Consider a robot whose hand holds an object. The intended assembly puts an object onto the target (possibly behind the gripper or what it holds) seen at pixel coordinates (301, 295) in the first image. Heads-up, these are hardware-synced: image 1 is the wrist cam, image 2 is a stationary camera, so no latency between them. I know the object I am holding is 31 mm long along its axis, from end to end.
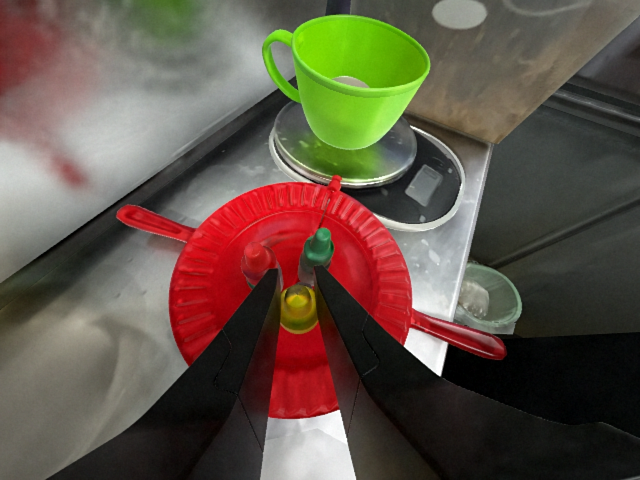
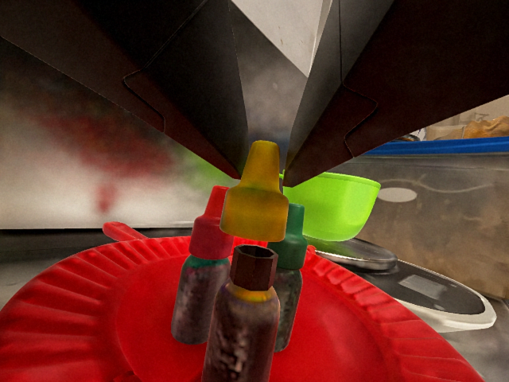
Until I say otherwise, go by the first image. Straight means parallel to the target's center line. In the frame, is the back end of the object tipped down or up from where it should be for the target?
up
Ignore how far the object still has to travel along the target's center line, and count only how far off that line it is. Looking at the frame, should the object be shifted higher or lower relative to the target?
Higher
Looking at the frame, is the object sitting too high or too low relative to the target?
Too low
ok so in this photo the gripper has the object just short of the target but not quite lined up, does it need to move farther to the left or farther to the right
farther to the right
